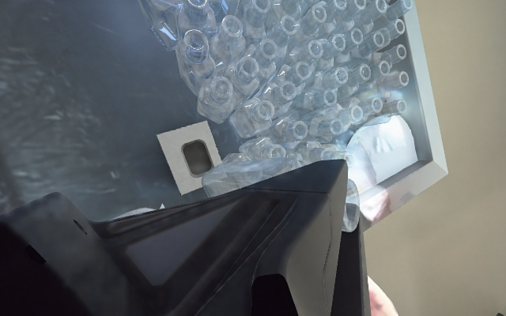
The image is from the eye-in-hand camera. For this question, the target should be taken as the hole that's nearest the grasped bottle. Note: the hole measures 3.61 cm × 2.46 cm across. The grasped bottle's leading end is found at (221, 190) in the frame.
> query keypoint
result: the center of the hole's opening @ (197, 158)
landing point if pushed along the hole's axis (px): (213, 178)
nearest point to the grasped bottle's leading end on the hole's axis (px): (199, 160)
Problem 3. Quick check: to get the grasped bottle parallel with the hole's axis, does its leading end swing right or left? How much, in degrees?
24° right
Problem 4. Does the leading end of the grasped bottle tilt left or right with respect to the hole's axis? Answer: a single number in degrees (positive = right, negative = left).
-24
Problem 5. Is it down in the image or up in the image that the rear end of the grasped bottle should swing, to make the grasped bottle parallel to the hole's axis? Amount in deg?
5° down
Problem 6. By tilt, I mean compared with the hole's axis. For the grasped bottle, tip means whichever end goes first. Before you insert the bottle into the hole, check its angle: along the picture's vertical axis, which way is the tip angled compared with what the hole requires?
Down
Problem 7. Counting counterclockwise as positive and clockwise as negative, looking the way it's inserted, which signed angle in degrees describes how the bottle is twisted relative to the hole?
7°
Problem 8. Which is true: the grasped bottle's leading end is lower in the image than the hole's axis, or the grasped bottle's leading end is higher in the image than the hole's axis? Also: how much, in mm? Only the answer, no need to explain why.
20.4 mm lower
